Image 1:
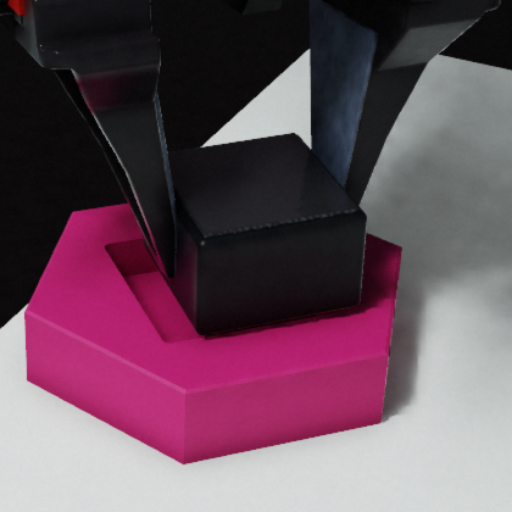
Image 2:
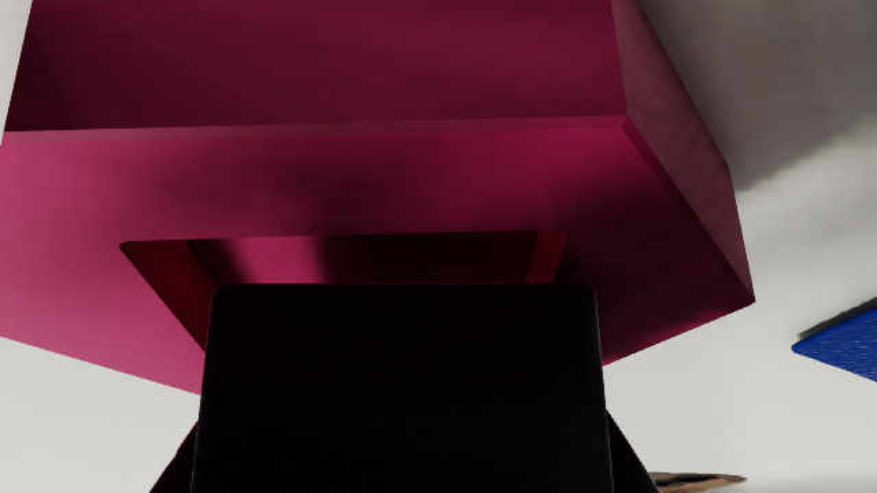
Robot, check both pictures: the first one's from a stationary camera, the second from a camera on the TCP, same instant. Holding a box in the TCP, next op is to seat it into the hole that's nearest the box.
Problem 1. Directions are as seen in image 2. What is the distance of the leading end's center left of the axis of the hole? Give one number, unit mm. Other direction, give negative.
-6.7
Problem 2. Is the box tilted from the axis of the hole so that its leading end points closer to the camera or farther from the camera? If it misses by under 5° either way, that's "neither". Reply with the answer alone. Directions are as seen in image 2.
neither
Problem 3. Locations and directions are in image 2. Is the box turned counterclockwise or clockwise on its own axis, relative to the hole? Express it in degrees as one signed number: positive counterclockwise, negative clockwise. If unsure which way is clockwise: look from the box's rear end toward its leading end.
-1
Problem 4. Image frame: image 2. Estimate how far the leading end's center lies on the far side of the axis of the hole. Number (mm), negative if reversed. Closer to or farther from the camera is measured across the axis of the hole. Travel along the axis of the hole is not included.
4.9
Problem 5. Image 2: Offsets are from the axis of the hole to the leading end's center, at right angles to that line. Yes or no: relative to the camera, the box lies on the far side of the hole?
Yes
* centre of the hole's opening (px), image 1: (220, 277)
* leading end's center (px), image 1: (248, 276)
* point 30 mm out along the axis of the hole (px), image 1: (224, 184)
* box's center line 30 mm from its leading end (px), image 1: (251, 184)
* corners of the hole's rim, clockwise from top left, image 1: (102, 244), (269, 217), (345, 311), (164, 344)
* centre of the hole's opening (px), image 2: (362, 317)
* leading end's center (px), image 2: (407, 340)
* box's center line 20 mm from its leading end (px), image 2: (407, 476)
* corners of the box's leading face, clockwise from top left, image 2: (210, 278), (596, 277), (545, 383), (275, 384)
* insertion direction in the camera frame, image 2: [-0.03, -0.91, 0.42]
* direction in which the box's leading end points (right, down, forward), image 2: [-0.01, -0.91, 0.41]
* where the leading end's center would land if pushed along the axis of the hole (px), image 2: (407, 328)
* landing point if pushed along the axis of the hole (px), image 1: (248, 282)
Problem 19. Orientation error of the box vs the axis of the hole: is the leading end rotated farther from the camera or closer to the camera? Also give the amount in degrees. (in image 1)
farther, 1°
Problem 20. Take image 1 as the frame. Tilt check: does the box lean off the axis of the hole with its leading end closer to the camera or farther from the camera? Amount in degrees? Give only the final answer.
farther, 1°
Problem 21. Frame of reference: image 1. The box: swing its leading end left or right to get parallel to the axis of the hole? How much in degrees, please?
left, 1°
